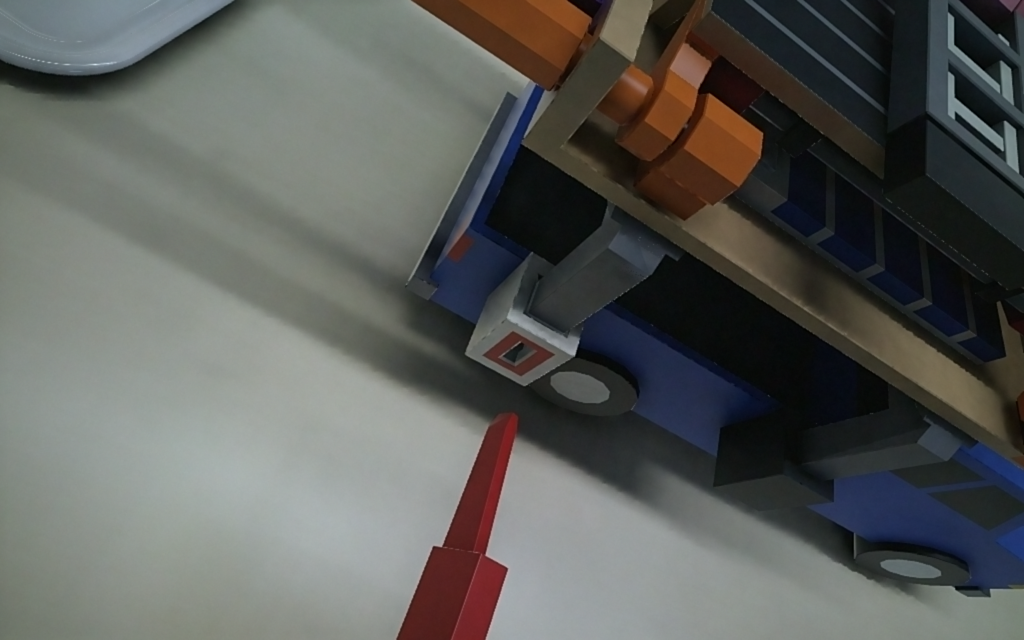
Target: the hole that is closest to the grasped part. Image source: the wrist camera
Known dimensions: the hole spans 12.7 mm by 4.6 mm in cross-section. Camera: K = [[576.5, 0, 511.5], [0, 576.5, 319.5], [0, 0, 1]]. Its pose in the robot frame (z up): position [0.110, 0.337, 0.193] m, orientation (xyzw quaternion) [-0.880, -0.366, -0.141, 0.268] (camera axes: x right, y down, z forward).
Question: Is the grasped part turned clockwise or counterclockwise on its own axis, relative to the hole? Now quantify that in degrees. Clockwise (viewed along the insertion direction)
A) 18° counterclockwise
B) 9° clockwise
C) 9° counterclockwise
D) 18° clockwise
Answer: D
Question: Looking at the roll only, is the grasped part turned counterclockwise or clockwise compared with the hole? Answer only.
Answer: clockwise
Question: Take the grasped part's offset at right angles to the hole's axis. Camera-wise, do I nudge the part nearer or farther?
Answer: farther
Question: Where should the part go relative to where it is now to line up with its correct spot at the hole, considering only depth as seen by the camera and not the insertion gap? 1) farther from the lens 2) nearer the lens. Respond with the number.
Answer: 1
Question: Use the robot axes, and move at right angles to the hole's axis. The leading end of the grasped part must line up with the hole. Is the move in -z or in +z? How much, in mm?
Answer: -z, 3.6 mm
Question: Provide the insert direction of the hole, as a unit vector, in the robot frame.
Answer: [-0.32, 0.95, 0.00]
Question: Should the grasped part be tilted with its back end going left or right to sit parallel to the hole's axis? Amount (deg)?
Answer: 0°
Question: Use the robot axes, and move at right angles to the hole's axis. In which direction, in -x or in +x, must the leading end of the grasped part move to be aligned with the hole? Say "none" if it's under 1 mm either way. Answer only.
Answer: -x
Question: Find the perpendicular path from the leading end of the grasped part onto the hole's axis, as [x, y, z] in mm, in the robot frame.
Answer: [-2.2, -0.7, -3.6]
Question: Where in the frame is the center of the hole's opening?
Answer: (517, 354)
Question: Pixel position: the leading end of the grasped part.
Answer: (508, 414)
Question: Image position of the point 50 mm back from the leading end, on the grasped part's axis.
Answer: (434, 612)
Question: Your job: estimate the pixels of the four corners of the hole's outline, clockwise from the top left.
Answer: (500, 358), (520, 342), (535, 351), (514, 366)
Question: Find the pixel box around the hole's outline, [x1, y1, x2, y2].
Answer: [500, 342, 535, 366]
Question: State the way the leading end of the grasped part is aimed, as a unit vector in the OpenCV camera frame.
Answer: [0.32, -0.80, 0.51]
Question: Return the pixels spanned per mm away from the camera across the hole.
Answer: 1.7
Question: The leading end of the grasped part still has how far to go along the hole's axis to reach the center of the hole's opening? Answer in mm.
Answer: 19.6 mm
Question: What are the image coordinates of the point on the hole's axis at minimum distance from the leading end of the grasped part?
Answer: (495, 414)
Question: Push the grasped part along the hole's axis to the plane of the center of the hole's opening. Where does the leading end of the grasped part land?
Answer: (529, 354)
